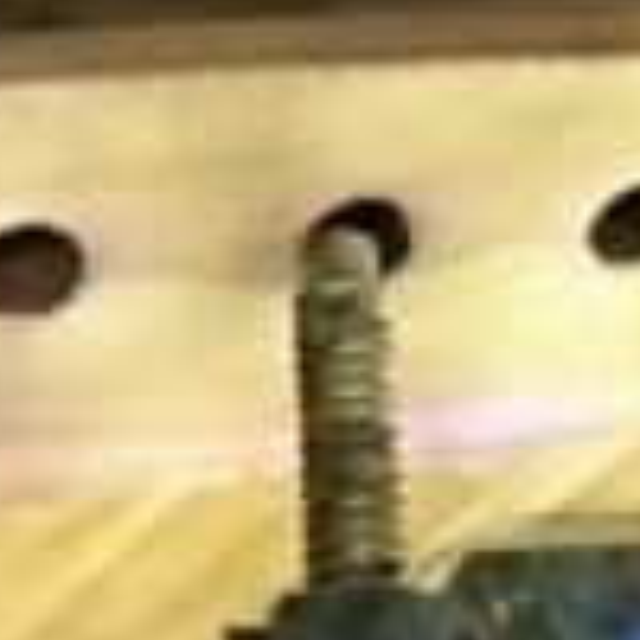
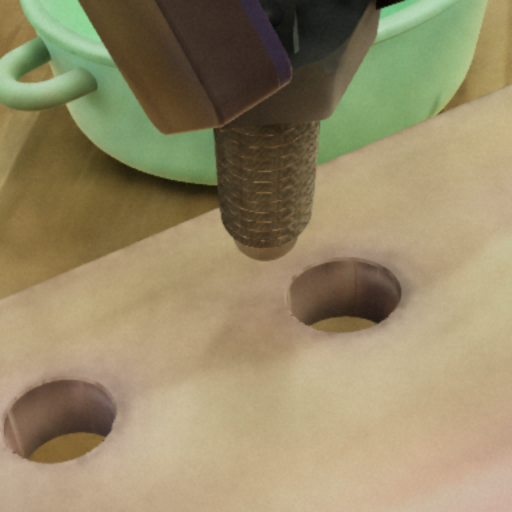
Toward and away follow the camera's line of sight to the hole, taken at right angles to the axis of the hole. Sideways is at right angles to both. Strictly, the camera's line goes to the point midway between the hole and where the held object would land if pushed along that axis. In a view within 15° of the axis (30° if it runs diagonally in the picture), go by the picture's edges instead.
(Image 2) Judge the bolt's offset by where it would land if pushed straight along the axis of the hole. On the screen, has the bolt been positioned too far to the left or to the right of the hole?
It has been positioned too far to the left.
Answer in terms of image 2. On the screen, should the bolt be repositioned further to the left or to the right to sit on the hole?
It should be repositioned further to the right.
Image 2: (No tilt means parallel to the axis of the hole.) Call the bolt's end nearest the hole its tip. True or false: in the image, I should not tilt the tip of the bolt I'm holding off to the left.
True
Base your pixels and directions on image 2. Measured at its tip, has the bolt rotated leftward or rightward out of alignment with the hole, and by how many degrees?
Leftward, 3°
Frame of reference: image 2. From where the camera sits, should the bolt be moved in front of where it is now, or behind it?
in front
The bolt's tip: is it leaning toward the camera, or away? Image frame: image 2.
away
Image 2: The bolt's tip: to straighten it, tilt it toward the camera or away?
Toward, by 26°.
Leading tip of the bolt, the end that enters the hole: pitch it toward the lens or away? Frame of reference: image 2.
Toward the lens
